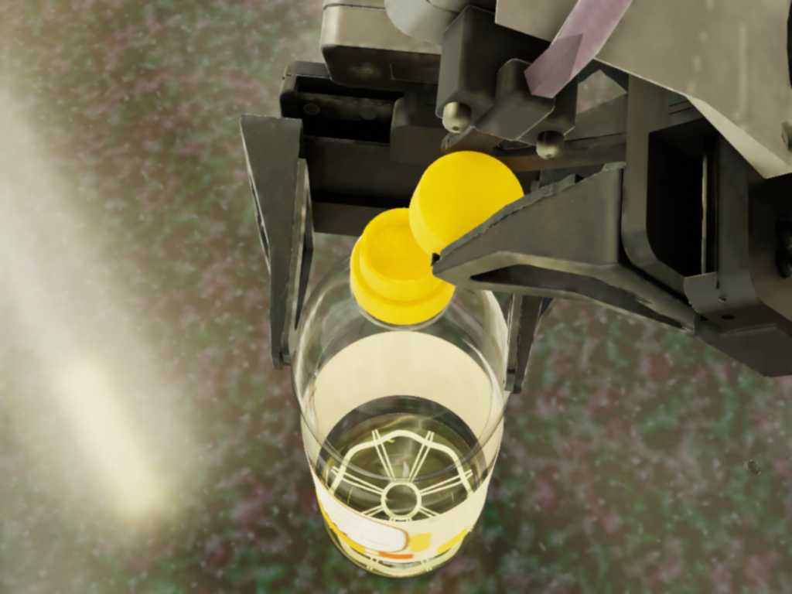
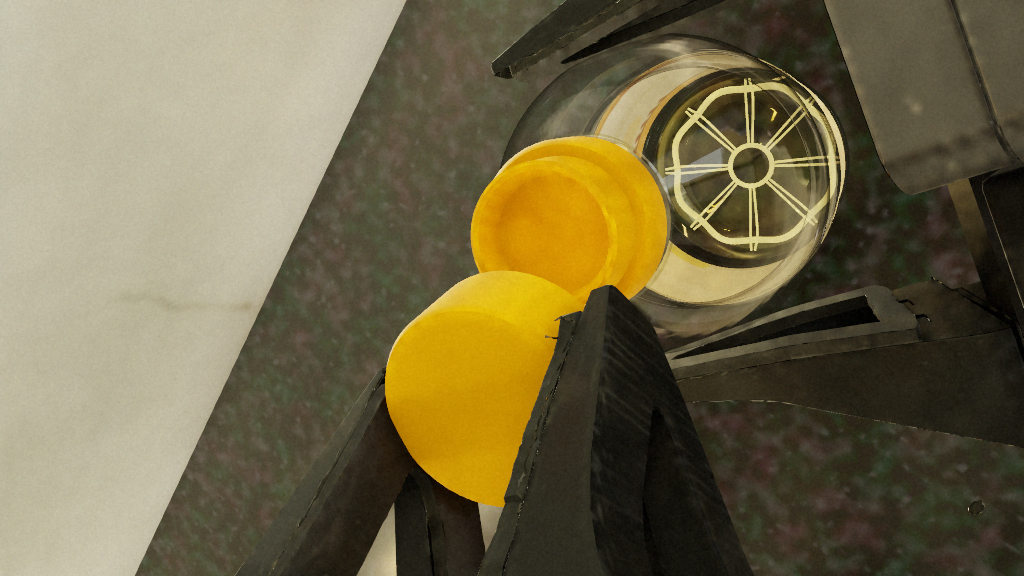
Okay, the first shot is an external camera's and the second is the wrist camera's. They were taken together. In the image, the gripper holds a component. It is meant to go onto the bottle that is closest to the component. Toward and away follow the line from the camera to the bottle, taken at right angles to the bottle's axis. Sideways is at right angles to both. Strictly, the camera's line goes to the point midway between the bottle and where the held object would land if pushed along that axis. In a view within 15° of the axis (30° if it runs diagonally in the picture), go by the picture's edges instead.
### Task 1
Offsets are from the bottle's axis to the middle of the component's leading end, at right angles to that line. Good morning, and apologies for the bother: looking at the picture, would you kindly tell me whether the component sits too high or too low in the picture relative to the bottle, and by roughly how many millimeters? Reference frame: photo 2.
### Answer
Too low, by 15.6 mm

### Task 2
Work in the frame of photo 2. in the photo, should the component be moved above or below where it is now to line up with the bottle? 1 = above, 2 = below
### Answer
1

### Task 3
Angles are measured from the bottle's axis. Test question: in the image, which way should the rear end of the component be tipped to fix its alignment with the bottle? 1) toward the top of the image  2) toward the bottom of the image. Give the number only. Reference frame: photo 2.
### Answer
1

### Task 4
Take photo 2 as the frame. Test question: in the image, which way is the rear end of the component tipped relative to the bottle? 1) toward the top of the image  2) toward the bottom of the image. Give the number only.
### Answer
2

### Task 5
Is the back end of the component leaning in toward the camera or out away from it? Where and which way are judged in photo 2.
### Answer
away

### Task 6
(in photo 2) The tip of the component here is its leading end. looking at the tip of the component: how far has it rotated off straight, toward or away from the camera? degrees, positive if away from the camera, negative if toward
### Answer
-7°

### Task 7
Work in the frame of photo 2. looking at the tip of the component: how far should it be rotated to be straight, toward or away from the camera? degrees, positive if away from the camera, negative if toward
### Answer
+7°
